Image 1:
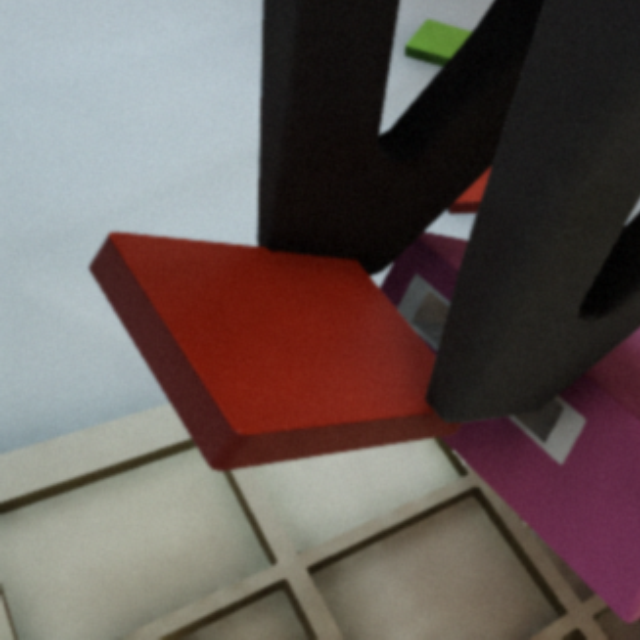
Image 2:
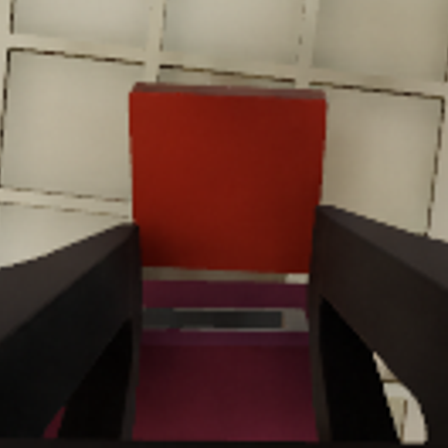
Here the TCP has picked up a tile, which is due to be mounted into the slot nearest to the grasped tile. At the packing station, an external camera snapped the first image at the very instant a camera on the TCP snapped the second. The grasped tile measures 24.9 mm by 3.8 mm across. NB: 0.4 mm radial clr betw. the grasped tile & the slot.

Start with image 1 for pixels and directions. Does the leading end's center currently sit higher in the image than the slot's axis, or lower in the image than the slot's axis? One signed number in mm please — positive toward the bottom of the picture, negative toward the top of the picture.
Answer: -2.1
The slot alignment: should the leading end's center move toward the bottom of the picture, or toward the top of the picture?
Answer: down
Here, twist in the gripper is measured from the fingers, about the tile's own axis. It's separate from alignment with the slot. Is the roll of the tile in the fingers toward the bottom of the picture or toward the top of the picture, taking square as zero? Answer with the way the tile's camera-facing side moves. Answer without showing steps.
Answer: down
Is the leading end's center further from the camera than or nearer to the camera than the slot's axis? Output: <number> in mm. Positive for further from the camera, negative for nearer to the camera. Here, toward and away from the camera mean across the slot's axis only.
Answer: +2.6
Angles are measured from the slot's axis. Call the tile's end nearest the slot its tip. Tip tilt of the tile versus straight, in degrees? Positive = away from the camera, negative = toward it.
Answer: +2°
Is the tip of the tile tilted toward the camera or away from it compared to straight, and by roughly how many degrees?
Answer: Away from the camera, 2°
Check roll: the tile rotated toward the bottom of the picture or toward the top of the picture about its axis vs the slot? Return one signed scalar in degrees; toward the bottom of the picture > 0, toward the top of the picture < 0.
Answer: +9
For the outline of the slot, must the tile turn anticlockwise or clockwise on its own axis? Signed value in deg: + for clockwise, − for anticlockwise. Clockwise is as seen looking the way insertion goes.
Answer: -9
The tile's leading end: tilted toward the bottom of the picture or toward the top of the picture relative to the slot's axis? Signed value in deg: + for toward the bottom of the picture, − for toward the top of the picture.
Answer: -2
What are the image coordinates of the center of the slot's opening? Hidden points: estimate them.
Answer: x=483, y=362
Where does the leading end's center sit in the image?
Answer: x=403, y=340
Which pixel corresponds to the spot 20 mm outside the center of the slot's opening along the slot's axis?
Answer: x=328, y=360
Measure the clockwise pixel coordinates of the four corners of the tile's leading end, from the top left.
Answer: x=353, y=255, x=478, y=406, x=457, y=434, x=336, y=281
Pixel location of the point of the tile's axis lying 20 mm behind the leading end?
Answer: x=216, y=342
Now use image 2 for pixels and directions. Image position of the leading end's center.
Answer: x=225, y=264
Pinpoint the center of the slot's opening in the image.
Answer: x=197, y=318
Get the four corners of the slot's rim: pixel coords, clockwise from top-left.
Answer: x=108, y=308, x=283, y=311, x=287, y=328, x=107, y=326
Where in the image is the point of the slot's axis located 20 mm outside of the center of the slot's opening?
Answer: x=205, y=192
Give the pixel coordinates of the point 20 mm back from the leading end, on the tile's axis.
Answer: x=227, y=127
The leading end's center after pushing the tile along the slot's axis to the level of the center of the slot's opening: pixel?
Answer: x=220, y=320
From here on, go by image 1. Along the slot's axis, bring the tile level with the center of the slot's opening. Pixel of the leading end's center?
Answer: x=467, y=343
